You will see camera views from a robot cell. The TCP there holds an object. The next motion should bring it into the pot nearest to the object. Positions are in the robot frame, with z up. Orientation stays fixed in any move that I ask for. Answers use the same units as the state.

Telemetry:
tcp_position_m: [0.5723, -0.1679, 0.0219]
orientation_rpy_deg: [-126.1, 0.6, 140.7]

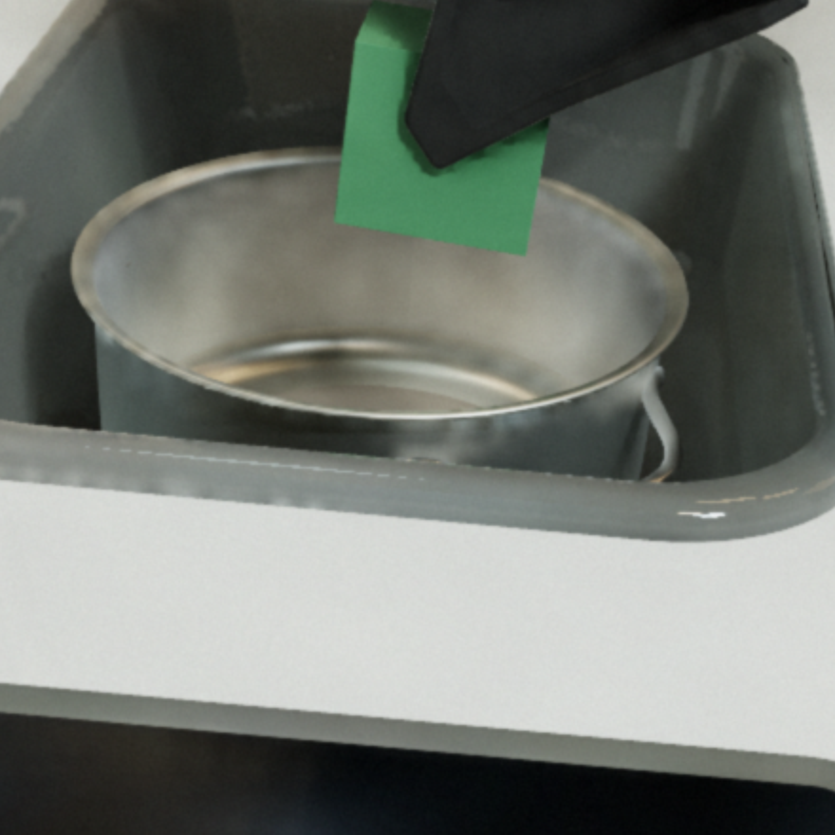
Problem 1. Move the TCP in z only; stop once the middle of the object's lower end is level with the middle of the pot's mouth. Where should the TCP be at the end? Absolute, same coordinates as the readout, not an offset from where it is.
[0.5723, -0.1679, 0.0151]
